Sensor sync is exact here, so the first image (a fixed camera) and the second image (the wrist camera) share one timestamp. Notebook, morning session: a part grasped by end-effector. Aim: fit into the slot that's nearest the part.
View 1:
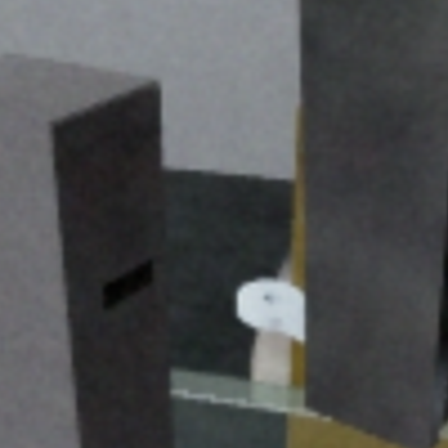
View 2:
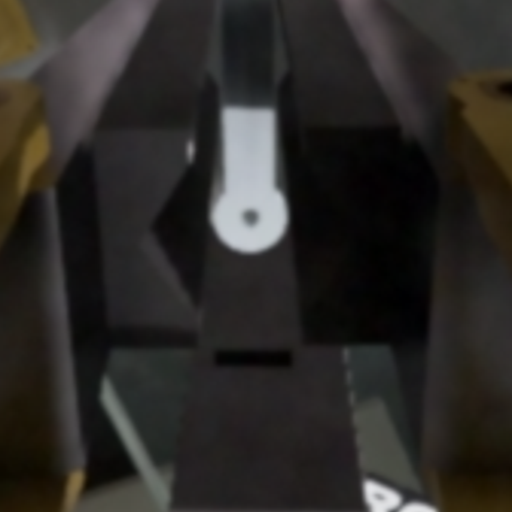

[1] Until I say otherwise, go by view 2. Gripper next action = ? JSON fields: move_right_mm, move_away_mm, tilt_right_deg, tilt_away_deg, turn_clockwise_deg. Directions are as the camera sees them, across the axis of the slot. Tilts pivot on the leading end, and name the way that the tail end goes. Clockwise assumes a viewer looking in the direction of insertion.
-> {"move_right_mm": 0.3, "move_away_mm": 6.3, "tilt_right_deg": 0, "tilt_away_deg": -8, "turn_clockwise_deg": 1}
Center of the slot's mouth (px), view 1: (128, 284)
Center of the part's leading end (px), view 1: (243, 291)
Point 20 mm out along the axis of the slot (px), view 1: (214, 313)
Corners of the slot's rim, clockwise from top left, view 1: (102, 286), (152, 258), (153, 282), (104, 311)
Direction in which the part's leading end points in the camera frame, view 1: [-0.79, -0.45, 0.43]
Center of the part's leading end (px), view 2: (250, 248)
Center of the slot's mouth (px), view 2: (253, 358)
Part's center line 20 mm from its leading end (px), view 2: (248, 130)
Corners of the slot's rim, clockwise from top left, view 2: (214, 349), (291, 350), (292, 367), (213, 366)
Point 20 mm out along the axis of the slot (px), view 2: (252, 262)
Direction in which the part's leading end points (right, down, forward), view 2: [0.02, 0.97, 0.24]
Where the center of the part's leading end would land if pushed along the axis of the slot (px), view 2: (251, 379)
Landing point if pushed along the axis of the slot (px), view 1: (127, 253)
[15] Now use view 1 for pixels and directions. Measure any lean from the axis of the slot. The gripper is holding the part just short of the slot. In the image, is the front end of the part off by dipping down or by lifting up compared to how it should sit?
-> up
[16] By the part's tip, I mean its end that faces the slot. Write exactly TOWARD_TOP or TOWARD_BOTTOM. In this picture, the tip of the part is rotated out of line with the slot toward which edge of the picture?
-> TOWARD_TOP
